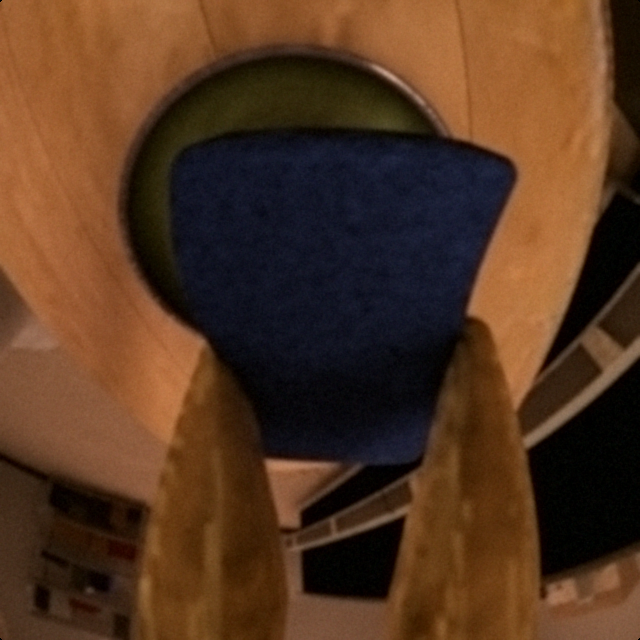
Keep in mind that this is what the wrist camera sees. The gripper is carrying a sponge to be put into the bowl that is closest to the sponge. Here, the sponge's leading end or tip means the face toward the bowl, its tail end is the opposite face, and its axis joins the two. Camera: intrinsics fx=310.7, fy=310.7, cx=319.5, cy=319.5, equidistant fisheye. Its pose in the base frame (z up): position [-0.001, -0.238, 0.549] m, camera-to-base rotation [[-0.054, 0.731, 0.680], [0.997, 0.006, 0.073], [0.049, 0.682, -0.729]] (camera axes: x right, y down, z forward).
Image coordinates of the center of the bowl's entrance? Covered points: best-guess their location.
(291, 241)

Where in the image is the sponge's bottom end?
(341, 321)

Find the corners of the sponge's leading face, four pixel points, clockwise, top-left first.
(186, 143), (479, 129), (422, 417), (266, 420)

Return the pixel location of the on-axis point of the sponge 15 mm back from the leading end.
(341, 355)

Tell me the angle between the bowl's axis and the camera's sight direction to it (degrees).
29

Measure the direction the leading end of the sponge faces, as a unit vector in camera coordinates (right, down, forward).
[0.04, -0.63, 0.77]

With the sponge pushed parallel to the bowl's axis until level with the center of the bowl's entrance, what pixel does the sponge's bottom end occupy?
(324, 213)

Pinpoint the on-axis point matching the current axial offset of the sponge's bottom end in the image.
(285, 357)

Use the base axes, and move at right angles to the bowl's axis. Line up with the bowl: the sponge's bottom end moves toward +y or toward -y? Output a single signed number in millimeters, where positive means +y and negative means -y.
-17.6

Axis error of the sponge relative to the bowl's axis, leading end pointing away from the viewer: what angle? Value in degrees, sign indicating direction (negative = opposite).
4

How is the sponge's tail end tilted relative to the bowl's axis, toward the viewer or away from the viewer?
Toward

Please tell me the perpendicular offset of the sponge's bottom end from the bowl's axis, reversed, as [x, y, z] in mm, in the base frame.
[17.5, -17.6, 0.0]

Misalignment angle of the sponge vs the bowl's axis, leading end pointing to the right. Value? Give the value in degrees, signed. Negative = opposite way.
5

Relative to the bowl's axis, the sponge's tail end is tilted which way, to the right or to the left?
Left

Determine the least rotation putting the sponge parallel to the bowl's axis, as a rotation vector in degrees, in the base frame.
[-6, 3, 0]

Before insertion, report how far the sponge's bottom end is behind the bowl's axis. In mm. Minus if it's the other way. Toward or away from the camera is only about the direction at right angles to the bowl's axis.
-16.3

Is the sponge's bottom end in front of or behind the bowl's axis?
In front

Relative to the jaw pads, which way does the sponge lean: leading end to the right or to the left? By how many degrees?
3 degrees left

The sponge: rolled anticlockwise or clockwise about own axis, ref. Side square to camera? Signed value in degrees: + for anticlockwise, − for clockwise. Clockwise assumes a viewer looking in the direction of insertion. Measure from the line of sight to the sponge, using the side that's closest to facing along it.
1
